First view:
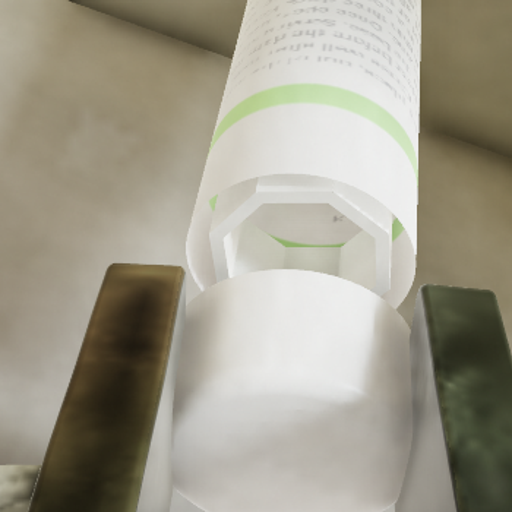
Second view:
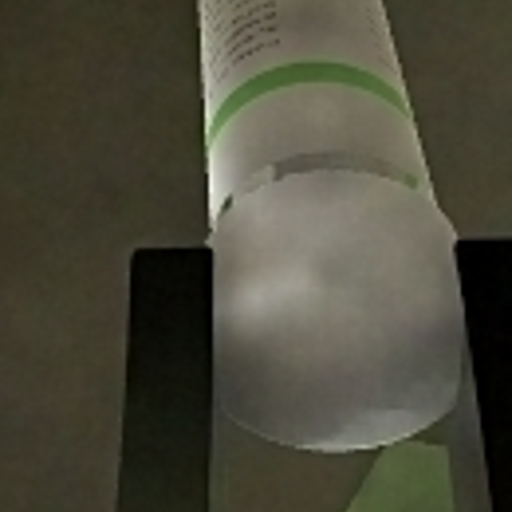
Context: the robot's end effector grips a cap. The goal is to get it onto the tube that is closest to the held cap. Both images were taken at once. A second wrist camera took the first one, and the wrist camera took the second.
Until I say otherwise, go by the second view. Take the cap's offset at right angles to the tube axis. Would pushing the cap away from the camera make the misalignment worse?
No
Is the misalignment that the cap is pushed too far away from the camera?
No
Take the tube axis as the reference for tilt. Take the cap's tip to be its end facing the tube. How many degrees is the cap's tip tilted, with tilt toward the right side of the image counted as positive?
2°
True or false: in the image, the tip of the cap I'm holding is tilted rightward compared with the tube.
True
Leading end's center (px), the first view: (294, 355)
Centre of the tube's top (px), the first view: (300, 262)
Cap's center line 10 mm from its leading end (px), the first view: (288, 433)
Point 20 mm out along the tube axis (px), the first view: (283, 409)
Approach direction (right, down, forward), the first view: [0.07, -0.70, 0.71]
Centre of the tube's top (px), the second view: (327, 239)
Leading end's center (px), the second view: (331, 267)
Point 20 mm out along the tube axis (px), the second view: (347, 381)
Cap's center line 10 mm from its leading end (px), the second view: (339, 342)
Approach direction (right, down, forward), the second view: [-0.10, -0.71, 0.70]
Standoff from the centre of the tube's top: 9.2 mm
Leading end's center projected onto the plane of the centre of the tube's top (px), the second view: (323, 206)
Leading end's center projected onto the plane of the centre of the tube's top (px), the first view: (301, 293)
